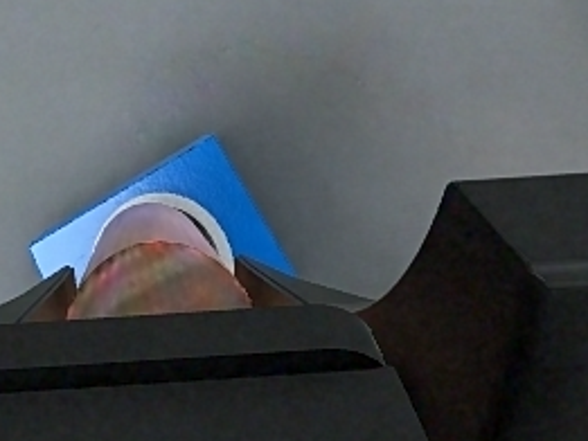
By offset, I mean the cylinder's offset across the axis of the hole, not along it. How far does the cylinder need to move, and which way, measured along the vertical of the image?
2.1 mm toward the bottom
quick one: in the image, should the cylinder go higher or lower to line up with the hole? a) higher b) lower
b
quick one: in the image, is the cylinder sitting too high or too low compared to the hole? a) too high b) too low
a
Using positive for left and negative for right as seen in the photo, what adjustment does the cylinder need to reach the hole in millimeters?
-4.2 mm
